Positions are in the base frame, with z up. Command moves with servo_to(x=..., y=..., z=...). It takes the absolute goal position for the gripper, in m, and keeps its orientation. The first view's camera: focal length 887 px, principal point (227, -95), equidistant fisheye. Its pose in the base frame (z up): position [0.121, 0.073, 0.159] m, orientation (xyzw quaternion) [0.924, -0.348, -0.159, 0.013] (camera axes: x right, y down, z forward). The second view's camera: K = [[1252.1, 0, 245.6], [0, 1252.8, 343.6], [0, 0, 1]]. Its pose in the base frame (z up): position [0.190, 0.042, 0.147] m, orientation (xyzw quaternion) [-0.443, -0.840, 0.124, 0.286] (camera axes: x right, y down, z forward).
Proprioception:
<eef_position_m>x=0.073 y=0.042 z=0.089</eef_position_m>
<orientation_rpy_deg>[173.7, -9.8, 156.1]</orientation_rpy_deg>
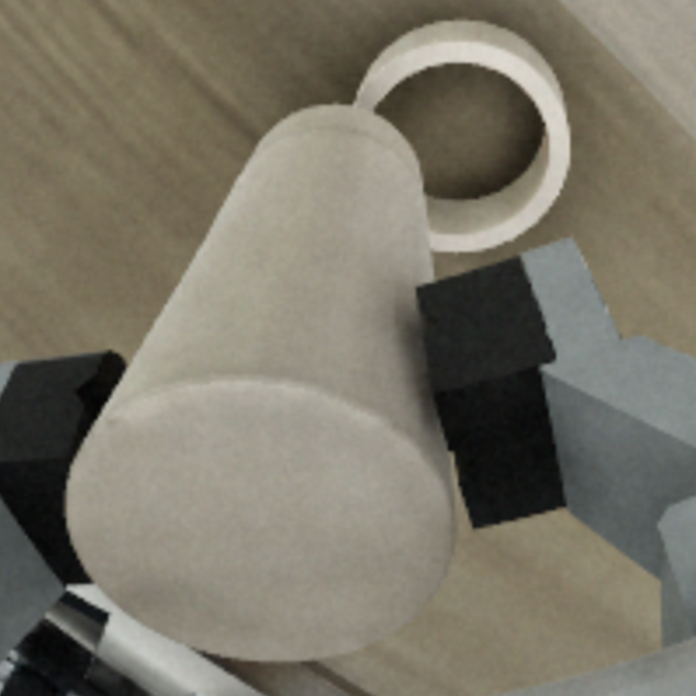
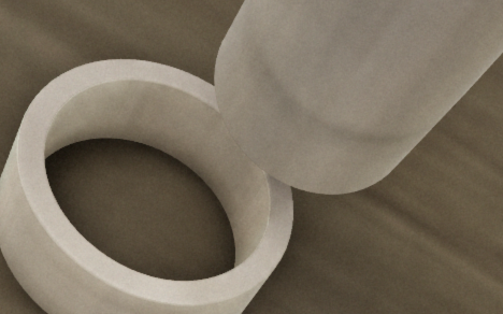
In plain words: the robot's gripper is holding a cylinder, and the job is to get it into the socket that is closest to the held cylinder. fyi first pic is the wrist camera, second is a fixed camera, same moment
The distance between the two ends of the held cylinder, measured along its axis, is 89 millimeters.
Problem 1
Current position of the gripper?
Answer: x=0.073 y=0.042 z=0.089
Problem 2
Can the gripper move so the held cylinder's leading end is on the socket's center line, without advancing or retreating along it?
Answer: servo_to(x=0.089, y=0.031, z=0.089)
